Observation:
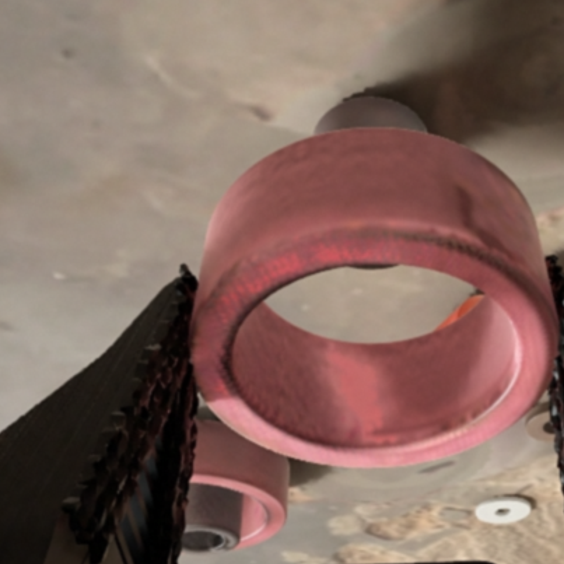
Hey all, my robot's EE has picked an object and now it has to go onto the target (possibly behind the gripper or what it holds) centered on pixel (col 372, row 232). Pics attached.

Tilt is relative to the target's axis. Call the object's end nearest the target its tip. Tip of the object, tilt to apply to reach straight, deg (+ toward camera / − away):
6°
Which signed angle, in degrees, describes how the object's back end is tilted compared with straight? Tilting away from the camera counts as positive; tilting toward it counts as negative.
-6°
